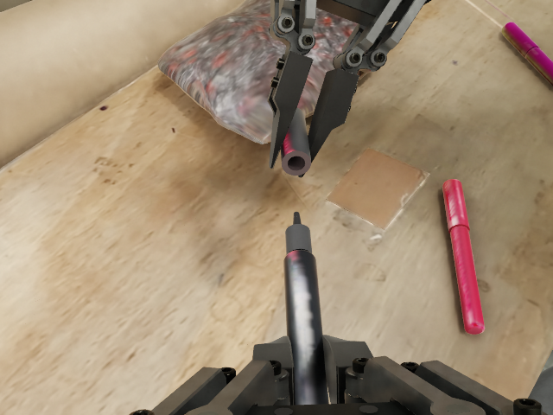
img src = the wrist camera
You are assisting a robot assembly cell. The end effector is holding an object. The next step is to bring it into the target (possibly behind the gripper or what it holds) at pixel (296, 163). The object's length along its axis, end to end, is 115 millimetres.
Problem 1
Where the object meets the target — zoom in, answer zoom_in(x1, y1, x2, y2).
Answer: zoom_in(200, 130, 350, 280)
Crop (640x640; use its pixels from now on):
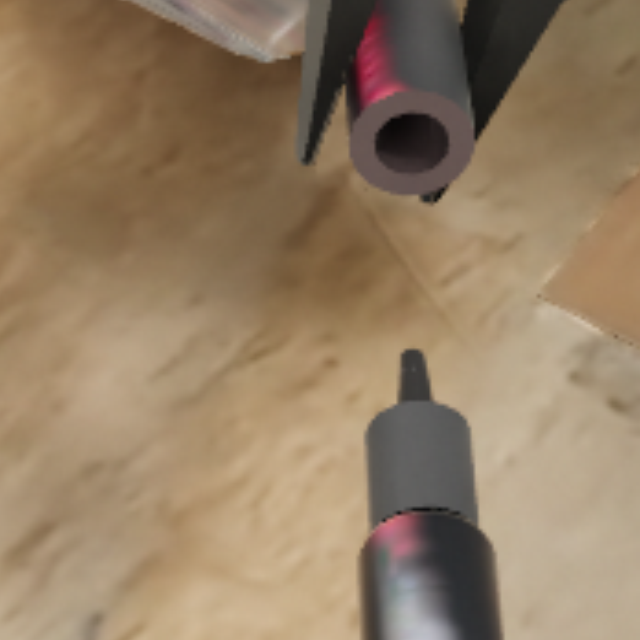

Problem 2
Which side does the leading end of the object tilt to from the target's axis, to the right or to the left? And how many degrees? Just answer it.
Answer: 1° right

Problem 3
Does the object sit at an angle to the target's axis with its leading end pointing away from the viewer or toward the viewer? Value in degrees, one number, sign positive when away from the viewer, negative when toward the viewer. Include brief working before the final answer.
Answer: If it were straight, the object would be seen about 39° from end-on
It's seen about 46° from end-on
Its tail end leans 46 - 39 = 7° away from the viewer, so its leading end points toward the viewer
Final answer: -7

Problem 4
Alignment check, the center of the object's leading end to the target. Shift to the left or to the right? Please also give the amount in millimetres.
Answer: 2.4 mm right

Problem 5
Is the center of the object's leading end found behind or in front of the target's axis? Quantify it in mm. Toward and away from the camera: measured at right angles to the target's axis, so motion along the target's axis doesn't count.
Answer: 7.0 mm behind

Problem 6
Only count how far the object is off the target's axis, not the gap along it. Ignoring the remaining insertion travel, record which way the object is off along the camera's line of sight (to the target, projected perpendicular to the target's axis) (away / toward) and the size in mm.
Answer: Away, 7.0 mm
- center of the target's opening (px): (412, 143)
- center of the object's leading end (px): (412, 355)
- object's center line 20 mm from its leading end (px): (421, 489)
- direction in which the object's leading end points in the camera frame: [-0.02, -0.71, 0.71]
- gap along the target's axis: 31.8 mm
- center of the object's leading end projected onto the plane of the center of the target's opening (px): (397, 193)
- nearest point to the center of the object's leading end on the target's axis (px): (428, 304)
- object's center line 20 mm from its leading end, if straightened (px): (422, 474)
